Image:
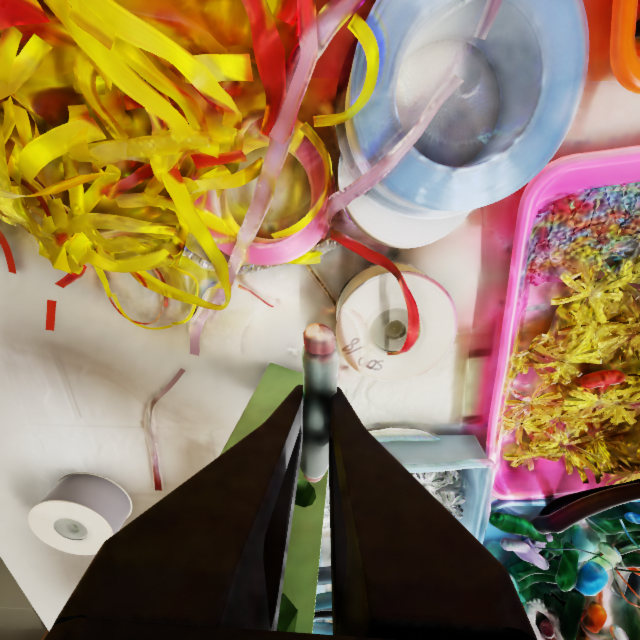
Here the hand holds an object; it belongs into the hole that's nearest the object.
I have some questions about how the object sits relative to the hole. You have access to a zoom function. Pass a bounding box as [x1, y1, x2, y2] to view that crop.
[250, 390, 390, 530]
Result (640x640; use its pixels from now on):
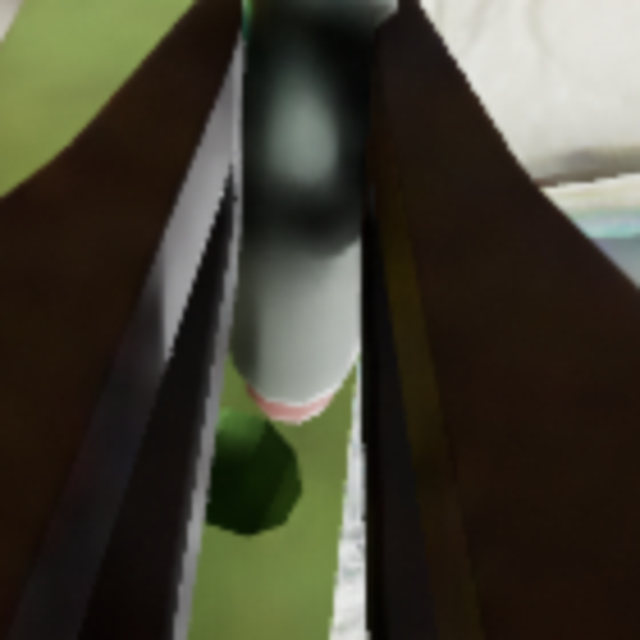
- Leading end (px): (290, 395)
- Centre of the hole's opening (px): (238, 469)
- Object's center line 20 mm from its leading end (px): (297, 242)
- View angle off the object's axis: 35°
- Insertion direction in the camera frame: [-0.31, 0.88, 0.37]
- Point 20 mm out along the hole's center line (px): (303, 322)
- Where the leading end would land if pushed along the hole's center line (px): (256, 472)
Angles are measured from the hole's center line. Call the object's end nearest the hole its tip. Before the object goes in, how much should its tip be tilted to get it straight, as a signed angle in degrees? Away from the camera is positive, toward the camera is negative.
-9°
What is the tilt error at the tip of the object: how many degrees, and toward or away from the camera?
9° away from the camera
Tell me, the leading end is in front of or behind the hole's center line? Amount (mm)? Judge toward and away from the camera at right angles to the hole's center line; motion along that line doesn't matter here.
0.7 mm behind
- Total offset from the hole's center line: 1.7 mm
